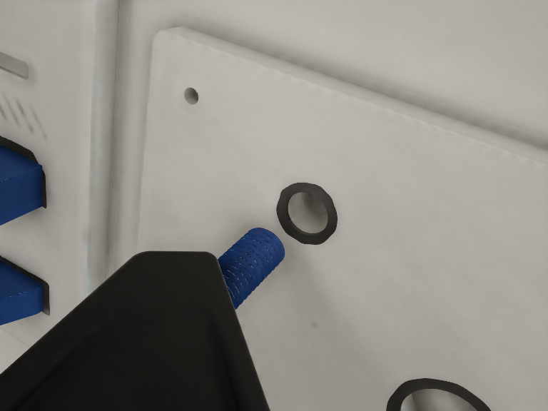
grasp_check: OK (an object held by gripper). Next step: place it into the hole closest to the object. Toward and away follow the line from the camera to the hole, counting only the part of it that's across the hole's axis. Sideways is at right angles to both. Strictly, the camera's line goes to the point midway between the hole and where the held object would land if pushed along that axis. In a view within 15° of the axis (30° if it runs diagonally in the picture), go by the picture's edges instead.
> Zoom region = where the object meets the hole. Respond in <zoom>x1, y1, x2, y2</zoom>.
<zoom>190, 150, 340, 300</zoom>
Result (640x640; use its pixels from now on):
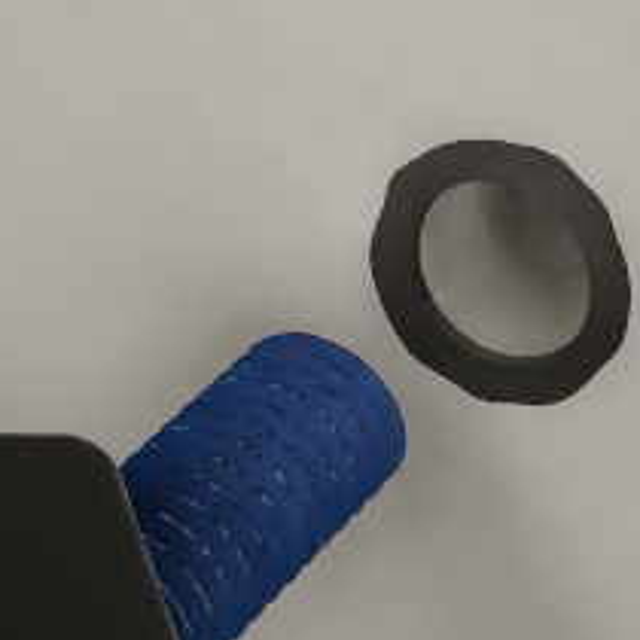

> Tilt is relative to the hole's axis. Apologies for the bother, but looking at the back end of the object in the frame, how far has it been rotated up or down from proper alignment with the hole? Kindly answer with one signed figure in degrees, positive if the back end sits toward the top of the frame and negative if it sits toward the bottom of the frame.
-2°

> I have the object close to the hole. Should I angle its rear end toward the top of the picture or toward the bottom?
Top

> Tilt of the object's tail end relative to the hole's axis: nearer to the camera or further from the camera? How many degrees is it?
7 deg further

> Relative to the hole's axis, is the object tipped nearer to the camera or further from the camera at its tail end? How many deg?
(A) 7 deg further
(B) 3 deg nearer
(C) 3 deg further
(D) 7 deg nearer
A

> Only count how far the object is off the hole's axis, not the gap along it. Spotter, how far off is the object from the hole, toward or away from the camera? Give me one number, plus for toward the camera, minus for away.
-5 mm

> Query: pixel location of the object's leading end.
(323, 411)

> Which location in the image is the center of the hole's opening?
(498, 274)

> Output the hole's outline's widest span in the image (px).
199

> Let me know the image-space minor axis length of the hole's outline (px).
162

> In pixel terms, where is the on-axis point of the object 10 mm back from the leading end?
(187, 539)

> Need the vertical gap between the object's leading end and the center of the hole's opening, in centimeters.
1.0

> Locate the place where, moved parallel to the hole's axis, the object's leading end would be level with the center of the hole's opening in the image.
(428, 319)

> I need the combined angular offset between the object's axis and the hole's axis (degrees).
8
